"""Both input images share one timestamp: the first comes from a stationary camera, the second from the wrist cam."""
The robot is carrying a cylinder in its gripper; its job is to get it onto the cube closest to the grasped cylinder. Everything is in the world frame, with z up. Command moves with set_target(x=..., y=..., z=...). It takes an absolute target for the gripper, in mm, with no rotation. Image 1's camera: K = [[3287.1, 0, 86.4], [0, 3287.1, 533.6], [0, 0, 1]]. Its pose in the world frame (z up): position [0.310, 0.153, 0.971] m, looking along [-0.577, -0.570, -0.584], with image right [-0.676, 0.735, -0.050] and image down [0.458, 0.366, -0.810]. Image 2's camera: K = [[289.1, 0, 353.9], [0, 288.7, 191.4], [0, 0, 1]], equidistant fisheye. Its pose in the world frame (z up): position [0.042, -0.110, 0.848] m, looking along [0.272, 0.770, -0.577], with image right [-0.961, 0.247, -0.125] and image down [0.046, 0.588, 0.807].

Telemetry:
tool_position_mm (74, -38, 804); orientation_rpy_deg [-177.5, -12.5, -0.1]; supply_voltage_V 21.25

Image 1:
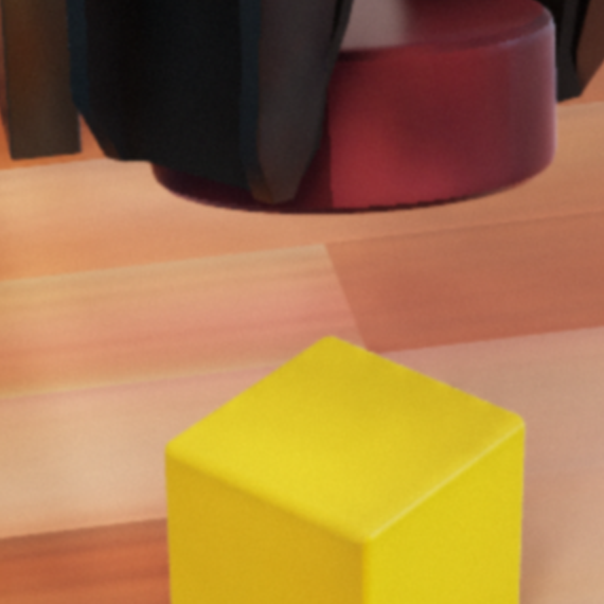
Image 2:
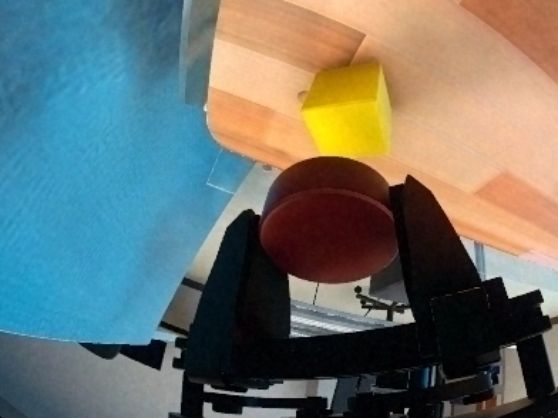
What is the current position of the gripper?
(74, -38, 804)
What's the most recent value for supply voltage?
21.25 V
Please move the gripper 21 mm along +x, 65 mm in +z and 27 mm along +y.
set_target(x=95, y=-11, z=869)
